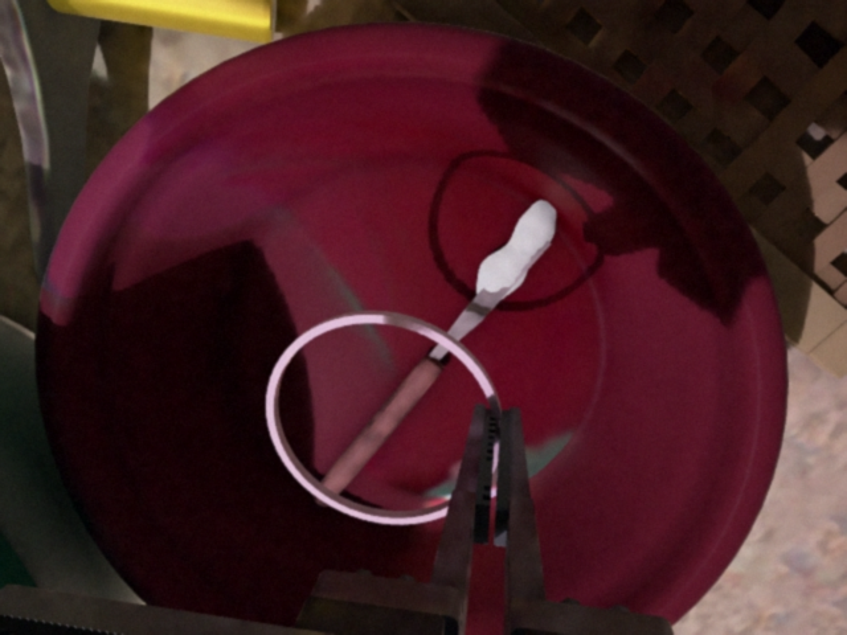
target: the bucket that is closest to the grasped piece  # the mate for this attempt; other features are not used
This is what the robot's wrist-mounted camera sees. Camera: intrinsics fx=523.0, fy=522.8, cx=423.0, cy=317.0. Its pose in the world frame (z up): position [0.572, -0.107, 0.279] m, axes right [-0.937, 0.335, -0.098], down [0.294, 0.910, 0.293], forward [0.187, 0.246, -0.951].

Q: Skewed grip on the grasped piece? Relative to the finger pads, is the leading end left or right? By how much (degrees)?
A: Hard to tell from this view: somewhere between 5 degrees left and 24 degrees right. A closer look or another angle would help.
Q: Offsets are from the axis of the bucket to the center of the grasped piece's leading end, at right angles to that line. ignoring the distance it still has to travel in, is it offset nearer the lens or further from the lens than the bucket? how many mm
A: nearer the lens, 20.9 mm
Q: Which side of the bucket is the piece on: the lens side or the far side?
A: the lens side
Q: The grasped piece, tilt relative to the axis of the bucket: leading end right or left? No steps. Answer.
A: right
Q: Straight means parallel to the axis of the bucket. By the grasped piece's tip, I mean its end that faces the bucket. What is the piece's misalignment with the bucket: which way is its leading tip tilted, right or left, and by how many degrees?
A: Right, 2 degrees
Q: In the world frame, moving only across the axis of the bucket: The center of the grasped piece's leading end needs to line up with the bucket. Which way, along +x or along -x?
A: +x
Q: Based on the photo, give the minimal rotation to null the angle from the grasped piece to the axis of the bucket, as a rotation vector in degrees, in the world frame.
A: [3, -5, 0]
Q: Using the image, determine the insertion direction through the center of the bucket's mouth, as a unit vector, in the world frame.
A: [0.00, 0.00, -1.00]
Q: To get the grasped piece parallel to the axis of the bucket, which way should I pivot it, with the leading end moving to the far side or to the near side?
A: far side
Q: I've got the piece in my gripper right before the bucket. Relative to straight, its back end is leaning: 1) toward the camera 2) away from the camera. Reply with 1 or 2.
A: 2
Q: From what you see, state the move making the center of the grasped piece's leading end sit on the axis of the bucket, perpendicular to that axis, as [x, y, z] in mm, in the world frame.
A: [11.6, 17.4, 0.0]
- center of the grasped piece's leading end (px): [383, 421]
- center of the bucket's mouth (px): [384, 431]
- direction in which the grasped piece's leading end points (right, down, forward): [0.16, -0.36, 0.92]
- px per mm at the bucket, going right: 2.3
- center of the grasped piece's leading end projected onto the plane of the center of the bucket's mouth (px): [395, 388]
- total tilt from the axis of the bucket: 5 degrees
